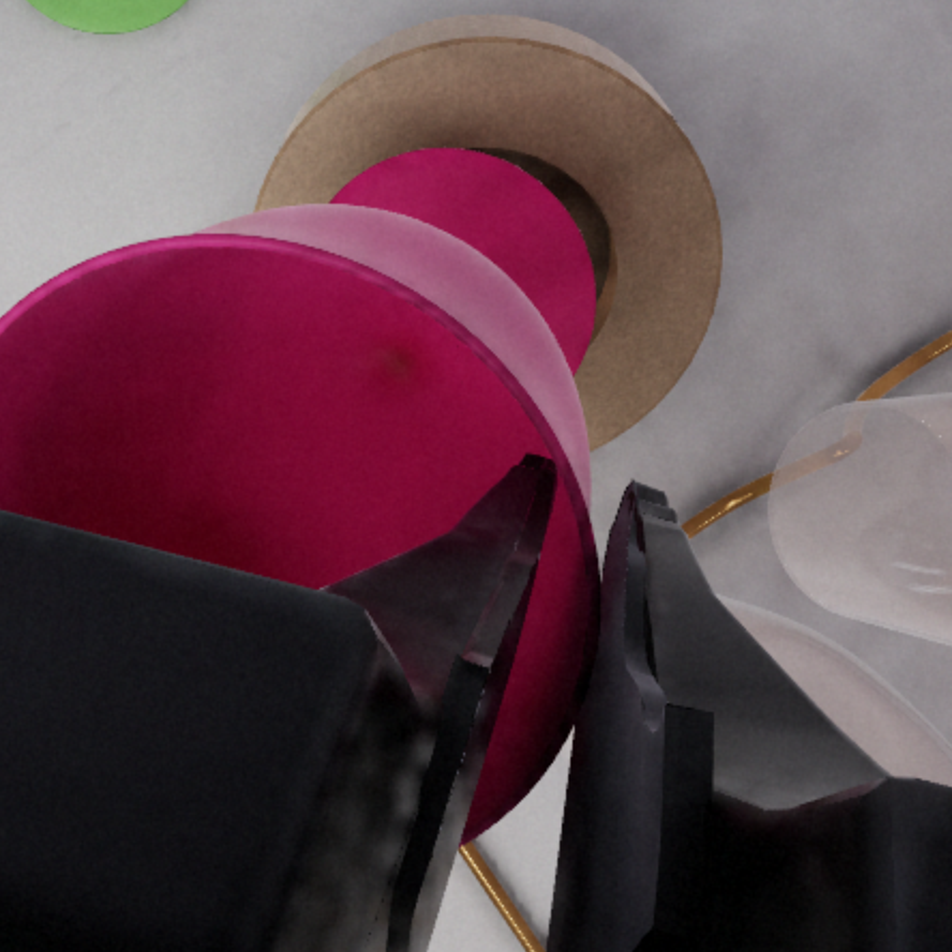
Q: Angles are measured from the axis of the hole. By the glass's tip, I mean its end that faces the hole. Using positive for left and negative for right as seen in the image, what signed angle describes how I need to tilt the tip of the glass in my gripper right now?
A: 8°

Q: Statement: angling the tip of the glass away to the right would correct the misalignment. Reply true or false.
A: false

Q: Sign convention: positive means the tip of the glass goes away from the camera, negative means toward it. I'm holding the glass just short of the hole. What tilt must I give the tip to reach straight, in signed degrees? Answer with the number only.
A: -12

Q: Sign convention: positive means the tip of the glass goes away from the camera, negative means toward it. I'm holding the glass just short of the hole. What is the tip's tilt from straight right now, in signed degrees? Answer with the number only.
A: 12

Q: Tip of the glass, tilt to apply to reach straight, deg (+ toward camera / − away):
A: 12°

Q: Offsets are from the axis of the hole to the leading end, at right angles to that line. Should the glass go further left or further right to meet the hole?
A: right

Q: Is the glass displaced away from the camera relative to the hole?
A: No
